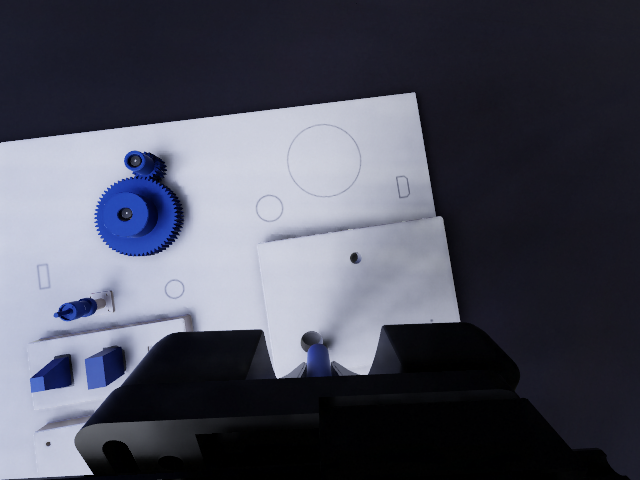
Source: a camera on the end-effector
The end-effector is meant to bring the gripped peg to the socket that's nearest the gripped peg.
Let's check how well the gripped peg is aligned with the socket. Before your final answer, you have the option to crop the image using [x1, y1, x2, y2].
[270, 310, 370, 410]
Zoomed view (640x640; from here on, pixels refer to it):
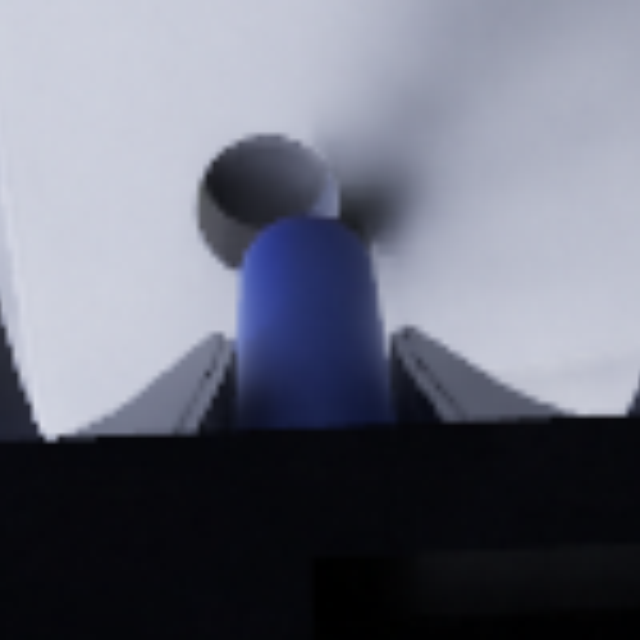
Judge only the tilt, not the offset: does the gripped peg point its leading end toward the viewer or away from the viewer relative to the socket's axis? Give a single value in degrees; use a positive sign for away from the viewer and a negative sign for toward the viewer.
0.4
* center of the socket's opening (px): (266, 206)
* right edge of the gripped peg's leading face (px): (375, 277)
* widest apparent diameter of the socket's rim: 144 px
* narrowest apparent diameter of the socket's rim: 137 px
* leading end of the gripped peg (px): (307, 282)
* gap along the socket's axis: 0.71 cm
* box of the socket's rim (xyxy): [197, 135, 336, 277]
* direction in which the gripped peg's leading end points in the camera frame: [-0.03, 0.04, 1.00]
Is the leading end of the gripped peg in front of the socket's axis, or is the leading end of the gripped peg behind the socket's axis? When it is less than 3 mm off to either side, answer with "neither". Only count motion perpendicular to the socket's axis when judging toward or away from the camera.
behind
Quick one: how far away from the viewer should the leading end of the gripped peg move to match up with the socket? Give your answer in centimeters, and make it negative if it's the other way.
-0.60
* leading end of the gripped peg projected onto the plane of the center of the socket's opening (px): (305, 254)
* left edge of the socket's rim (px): (196, 210)
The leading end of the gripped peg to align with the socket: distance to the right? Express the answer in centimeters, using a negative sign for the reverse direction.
-0.43
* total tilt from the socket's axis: 0.8°
